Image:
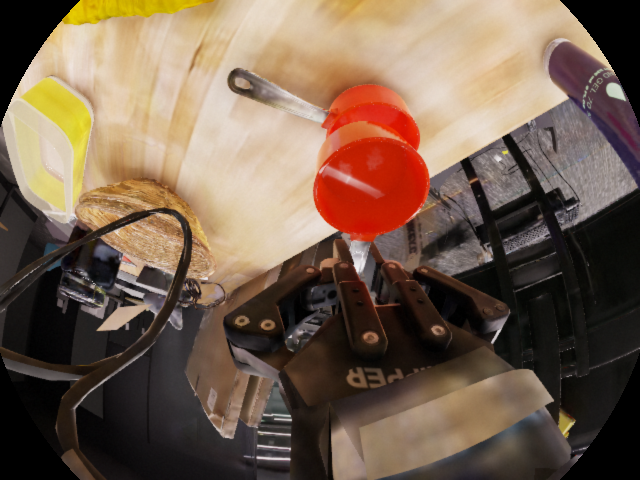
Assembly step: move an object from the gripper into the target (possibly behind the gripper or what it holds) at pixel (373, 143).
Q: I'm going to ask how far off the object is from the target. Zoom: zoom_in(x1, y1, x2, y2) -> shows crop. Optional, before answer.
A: zoom_in(230, 20, 440, 230)
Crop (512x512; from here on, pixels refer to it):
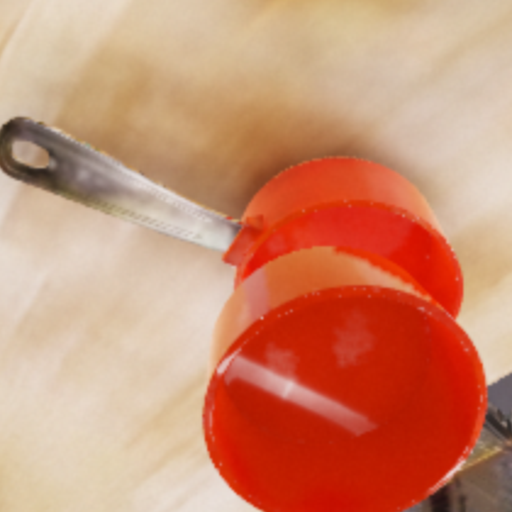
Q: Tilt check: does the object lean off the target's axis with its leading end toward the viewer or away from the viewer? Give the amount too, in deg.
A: 15° away
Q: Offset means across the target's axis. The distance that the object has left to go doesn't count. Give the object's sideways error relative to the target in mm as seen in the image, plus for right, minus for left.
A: -9 mm
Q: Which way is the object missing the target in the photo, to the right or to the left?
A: It's missing it to the left.
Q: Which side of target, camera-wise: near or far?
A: Near.
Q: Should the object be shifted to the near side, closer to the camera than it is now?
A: No
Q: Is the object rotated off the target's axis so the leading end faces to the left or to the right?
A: Left
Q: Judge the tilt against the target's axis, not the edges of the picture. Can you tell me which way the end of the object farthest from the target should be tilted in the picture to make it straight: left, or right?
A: Left
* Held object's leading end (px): (326, 353)
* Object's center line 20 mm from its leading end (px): (341, 393)
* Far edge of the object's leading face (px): (343, 442)
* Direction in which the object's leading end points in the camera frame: [-0.02, -0.71, 0.70]
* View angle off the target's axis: 39°
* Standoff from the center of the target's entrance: 35 mm
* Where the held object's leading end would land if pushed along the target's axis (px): (316, 276)
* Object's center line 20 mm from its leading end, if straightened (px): (332, 412)
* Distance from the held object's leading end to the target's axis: 14 mm
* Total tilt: 17°
